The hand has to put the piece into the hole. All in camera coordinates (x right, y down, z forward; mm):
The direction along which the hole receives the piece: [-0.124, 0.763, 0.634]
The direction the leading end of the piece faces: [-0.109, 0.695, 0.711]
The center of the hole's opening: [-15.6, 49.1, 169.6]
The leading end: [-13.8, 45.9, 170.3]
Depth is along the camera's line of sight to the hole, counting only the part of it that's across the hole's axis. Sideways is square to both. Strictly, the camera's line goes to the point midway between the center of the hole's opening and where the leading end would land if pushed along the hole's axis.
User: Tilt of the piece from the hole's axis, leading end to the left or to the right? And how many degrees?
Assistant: 1° right
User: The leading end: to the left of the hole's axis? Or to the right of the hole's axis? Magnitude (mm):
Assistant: 1.5 mm right
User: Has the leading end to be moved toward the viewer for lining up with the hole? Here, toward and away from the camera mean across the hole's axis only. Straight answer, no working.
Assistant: yes
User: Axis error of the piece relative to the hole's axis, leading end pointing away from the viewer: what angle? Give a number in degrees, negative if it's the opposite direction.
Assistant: 6
